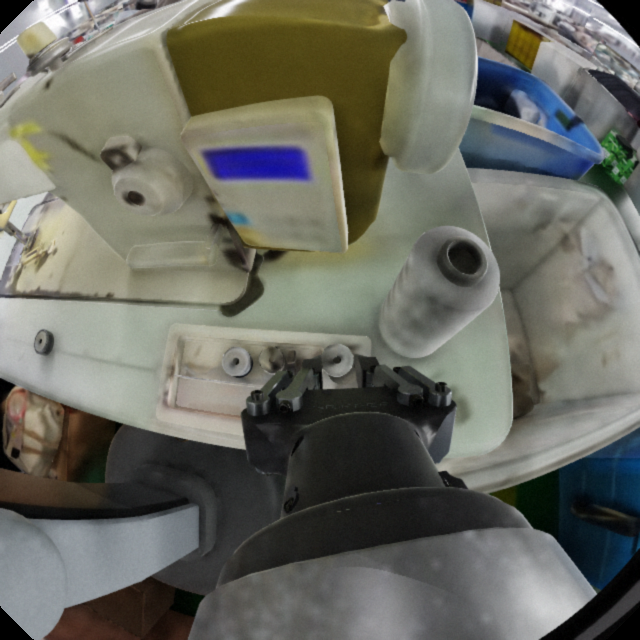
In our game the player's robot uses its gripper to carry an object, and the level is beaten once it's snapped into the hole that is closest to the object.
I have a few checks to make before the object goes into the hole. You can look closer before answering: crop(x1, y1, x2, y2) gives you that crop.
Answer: crop(280, 320, 380, 420)
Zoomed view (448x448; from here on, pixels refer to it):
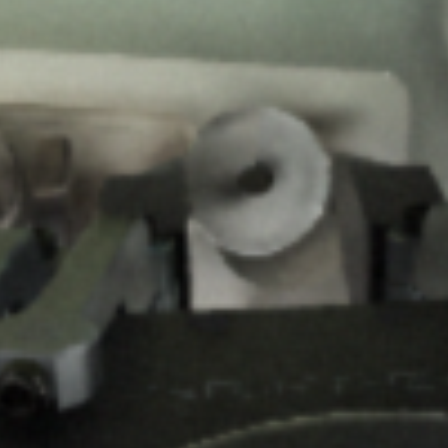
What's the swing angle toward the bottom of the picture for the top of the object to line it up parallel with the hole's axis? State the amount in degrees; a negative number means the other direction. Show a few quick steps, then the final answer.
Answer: Lower end at [253, 184]
10 mm back along its center line: [255, 178]
If it were straight, that would be at [255, 173]
The difference has a component of 5.5 px toward the bottom of the picture
At about 5.62 px/mm, that's 5.5 / 5.62 = 1.0 mm
Its top leans asin(1.0 / 10) = 6° that way, so its lower end points toward the top of the picture
So: -6
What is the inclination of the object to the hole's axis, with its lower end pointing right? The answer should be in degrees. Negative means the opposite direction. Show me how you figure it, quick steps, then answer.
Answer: Lower end at [253, 184]
10 mm back along its center line: [255, 178]
If it were straight, that would be at [255, 173]
The difference has a component of 0.3 px right
At about 5.74 px/mm, that's 0.3 / 5.74 = 0.1 mm
Its top leans asin(0.1 / 10) = 1° that way, so its lower end points left
So: -1
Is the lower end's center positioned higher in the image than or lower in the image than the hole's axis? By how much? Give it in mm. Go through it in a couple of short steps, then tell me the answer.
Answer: Lower end at [253, 184], hole at [283, 215]
Gap along the axis ≈ 1.9 mm
Pushed straight in, it lands at [252, 186]
Its miss has a component of 29.4 px toward the top of the picture
Scale that way ≈ 5.38 px/mm
Offset = 29.4 / 5.38 = 5.5 mm
So: Higher, 5.5 mm
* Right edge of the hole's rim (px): [359, 214]
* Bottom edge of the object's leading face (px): [253, 254]
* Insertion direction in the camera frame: [0.02, 0.32, 0.95]
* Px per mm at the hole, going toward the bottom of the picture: 5.4
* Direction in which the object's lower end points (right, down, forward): [0.01, 0.23, 0.97]
